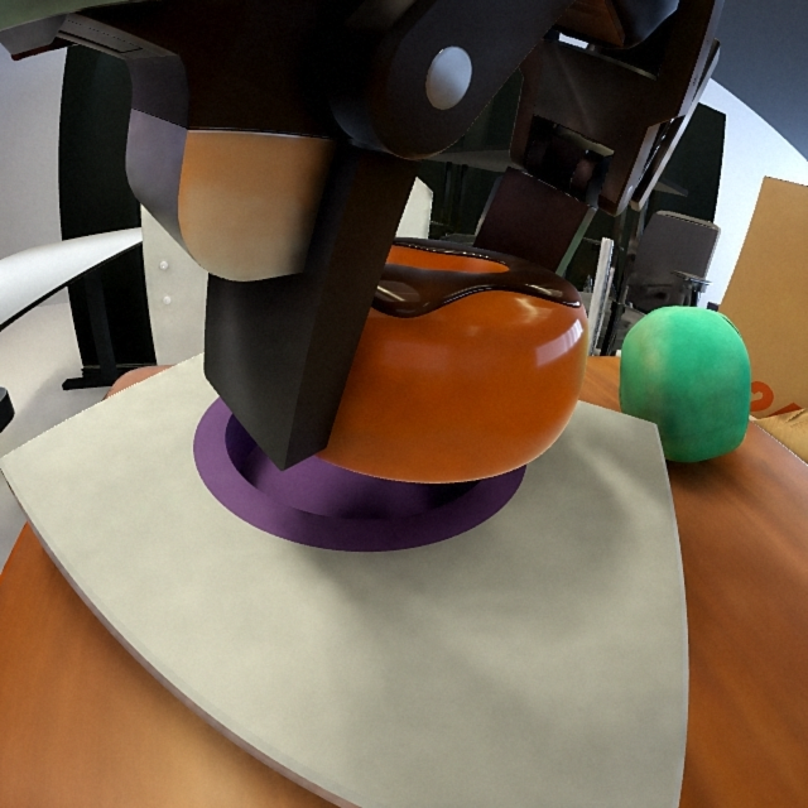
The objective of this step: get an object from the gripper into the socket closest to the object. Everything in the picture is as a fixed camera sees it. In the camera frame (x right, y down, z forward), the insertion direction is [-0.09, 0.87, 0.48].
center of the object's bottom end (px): [411, 389]
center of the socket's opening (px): [361, 421]
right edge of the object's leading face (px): [550, 401]
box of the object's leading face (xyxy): [259, 337, 556, 490]
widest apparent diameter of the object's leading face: 299 px
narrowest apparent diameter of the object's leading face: 149 px
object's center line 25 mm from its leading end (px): [426, 261]
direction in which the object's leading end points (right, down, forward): [-0.10, 0.87, 0.49]

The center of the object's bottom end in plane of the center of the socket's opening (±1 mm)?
no
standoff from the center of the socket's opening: 13.5 mm
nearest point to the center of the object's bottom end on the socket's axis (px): [363, 367]
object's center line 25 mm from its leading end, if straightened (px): [425, 261]

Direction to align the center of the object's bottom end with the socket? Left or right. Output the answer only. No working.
left

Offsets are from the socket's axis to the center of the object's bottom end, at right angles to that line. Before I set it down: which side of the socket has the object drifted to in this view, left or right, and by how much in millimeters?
Right, 10.0 millimeters

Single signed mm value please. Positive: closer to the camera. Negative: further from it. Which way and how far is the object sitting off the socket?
8.5

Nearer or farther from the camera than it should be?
nearer

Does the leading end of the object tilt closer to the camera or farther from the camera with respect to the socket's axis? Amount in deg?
0°
